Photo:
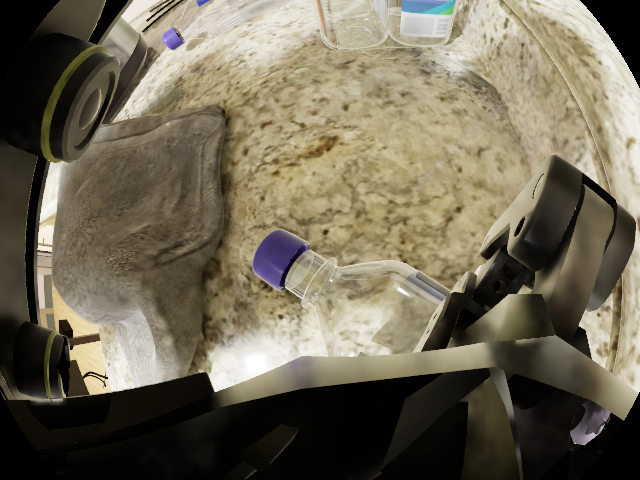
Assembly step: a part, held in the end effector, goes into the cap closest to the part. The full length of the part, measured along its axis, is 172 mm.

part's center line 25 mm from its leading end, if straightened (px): (338, 292)
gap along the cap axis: 0.24 cm
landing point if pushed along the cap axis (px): (295, 267)
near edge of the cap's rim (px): (288, 263)
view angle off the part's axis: 71°
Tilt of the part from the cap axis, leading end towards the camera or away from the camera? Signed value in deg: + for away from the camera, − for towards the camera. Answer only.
7
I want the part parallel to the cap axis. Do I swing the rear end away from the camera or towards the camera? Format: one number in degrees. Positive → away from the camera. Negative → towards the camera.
7
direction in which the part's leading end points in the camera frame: [-0.82, -0.48, 0.32]
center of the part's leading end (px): (299, 269)
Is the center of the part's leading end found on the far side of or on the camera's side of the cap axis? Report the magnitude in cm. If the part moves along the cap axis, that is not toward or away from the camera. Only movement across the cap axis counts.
Unclear from this view: probably between 0.60 cm to the camera's side and 0.40 cm to the far side. A closer look or another angle would help.
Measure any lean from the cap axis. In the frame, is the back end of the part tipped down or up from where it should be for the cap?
down
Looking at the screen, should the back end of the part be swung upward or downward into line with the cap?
upward
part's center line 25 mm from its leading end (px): (336, 293)
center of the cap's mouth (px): (294, 267)
